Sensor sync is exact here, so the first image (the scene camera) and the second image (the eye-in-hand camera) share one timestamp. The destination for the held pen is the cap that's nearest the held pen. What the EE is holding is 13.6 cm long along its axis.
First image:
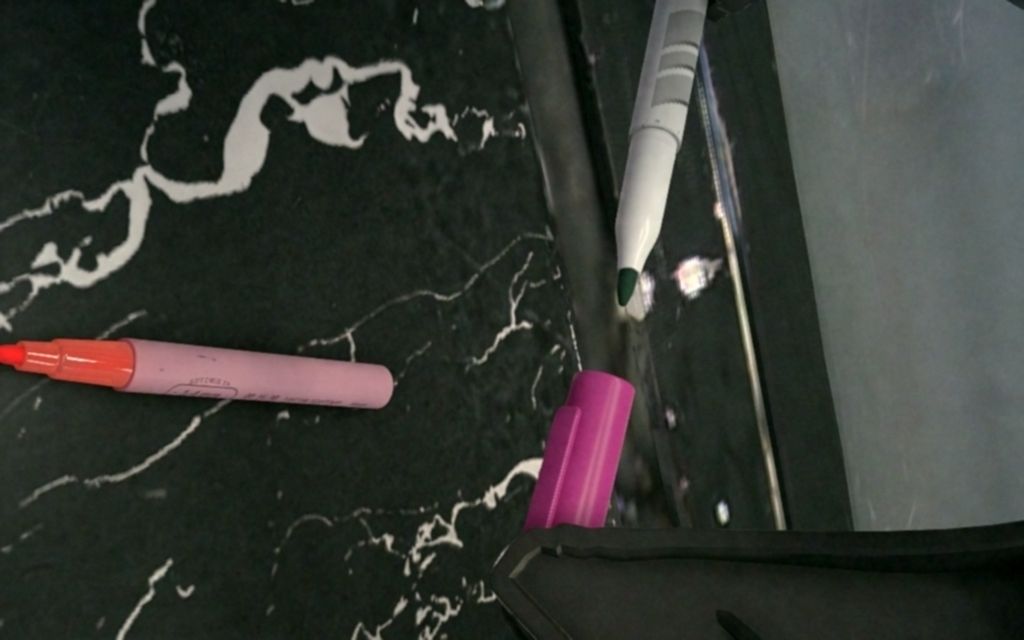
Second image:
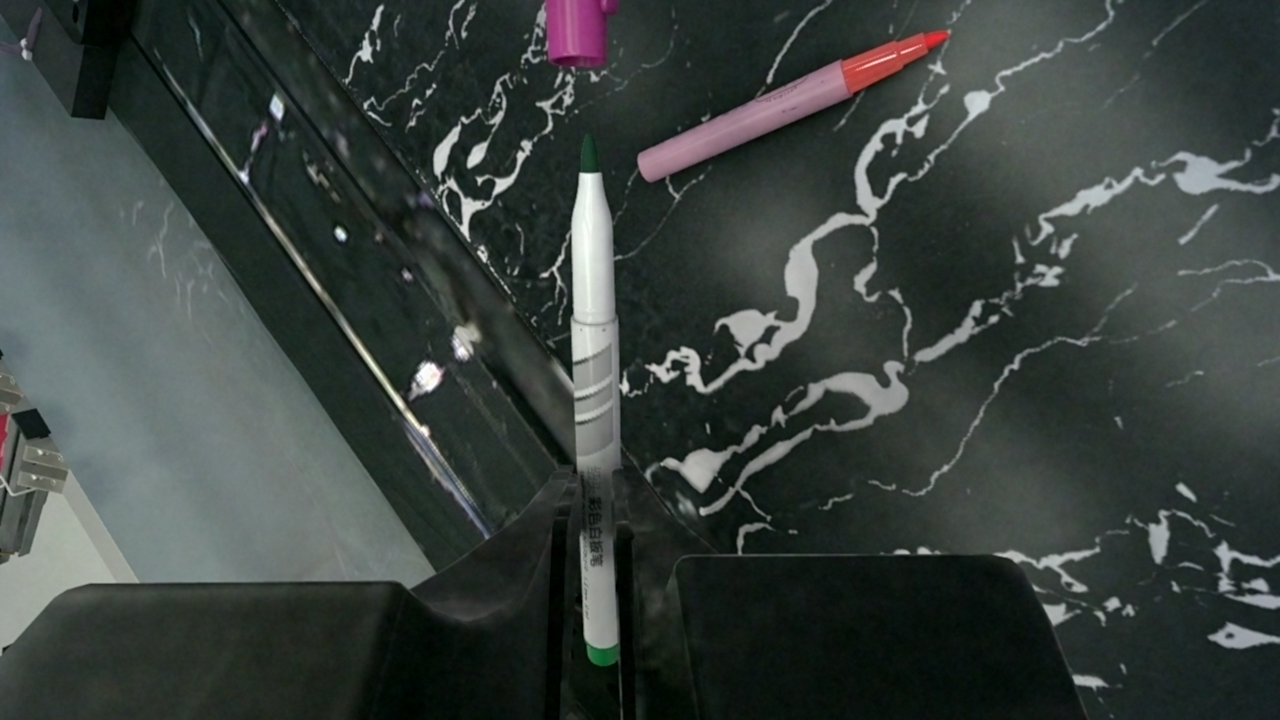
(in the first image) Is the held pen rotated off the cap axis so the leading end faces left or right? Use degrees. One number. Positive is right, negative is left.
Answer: 3

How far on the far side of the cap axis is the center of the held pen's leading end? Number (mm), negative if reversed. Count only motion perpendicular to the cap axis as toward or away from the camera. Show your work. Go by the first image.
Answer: The first image: leading end at (622, 305), cap at (604, 383)
The second image: leading end at (589, 133), cap at (578, 61)
Let g be the gap along the axis, d the offset away from the first image's camera, and s the offset to the right in the first image
s ≈ -0.3 mm
In the first image it looks 13.6 mm out along the axis: 0.95 g - 0.32 d = 13.6
In the second image it looks 12.0 mm out along the axis: 0.98 g + 0.17 d - 0.06 s = 12.0
Solving: g = 12.9 mm, d = -4.1 mm
Answer: -4.1

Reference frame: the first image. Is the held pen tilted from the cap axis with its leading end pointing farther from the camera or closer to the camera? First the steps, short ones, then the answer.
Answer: Leading end at (622, 305)
50 mm back along its center line: (665, 87)
If it were straight, that would be at (683, 66)
The difference has a component of 21.8 px farther from the camera
At about 2.99 px/mm, that's 21.8 / 2.99 = 7.3 mm
Its back end leans asin(7.3 / 50) = 8° that way, so its leading end points closer to the camera
Answer: closer

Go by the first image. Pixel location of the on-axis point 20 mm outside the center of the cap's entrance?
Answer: (630, 279)

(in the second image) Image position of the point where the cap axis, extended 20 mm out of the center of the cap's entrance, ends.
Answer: (581, 174)

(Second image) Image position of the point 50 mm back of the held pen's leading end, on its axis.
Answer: (596, 376)

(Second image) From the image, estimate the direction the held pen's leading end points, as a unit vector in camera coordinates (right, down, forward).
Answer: [0.00, -0.91, -0.42]

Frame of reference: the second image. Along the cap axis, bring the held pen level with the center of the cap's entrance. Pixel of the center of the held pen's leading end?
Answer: (587, 57)

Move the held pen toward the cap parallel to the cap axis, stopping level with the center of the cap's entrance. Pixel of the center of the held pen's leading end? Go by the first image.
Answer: (604, 374)

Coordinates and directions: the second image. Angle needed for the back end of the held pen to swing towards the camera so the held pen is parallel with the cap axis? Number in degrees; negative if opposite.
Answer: 9

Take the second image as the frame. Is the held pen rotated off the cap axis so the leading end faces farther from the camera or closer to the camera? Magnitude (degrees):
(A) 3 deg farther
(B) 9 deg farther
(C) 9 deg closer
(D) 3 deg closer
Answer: C

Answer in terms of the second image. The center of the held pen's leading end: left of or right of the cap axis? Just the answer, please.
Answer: right
